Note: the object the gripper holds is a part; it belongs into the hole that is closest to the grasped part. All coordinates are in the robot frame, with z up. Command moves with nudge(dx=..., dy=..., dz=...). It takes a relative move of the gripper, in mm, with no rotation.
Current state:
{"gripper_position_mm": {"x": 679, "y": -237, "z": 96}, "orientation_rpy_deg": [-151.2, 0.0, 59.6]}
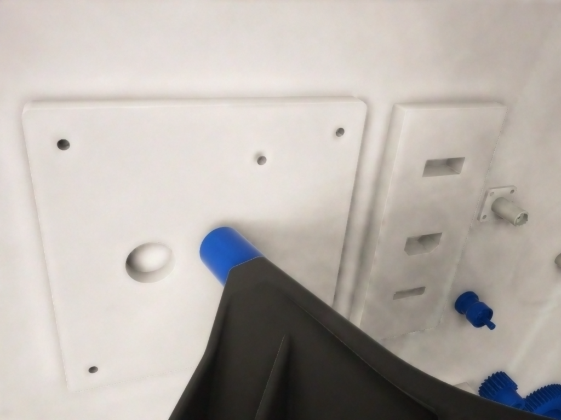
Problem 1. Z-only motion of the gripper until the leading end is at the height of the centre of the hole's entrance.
nudge(dx=0, dy=0, dz=-10)
